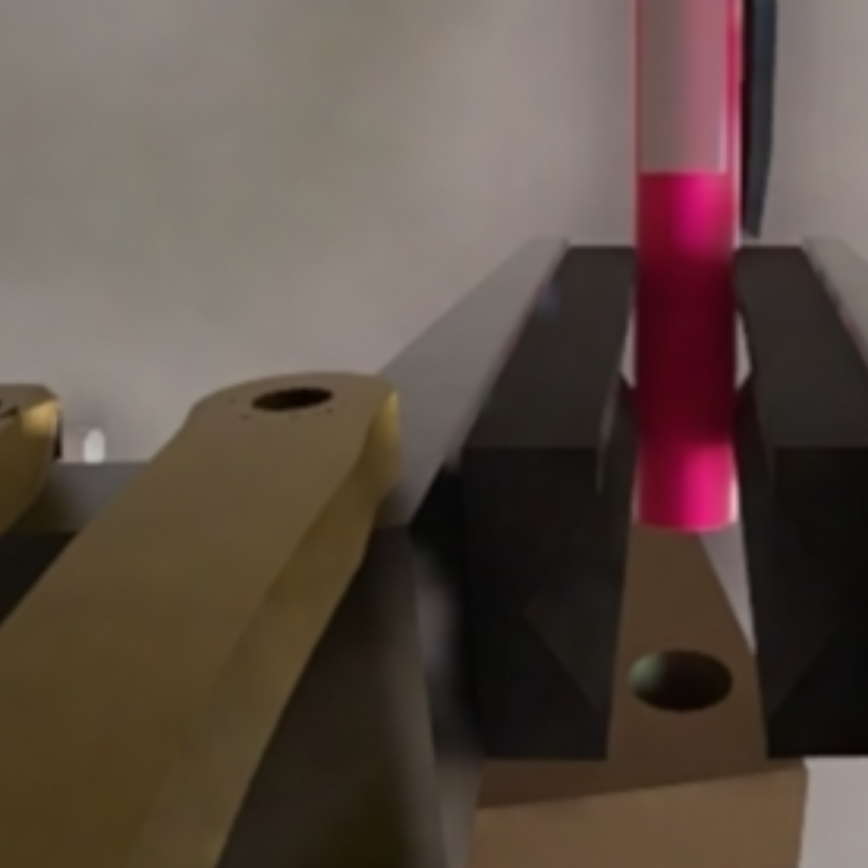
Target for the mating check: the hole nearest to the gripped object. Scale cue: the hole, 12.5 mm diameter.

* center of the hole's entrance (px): [680, 680]
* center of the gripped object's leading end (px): [685, 517]
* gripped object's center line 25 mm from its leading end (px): [685, 286]
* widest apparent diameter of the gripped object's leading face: 100 px
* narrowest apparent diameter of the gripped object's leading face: 25 px
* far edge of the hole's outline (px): [681, 649]
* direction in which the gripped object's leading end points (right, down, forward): [0.00, 0.97, 0.25]
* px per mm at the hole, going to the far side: 5.0
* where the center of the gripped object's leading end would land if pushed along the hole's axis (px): [682, 681]
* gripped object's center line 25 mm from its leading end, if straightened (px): [689, 299]
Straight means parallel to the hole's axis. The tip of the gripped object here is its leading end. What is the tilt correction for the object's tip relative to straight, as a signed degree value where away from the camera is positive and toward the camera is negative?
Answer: +15°
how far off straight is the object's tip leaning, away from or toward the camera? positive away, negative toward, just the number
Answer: -15°
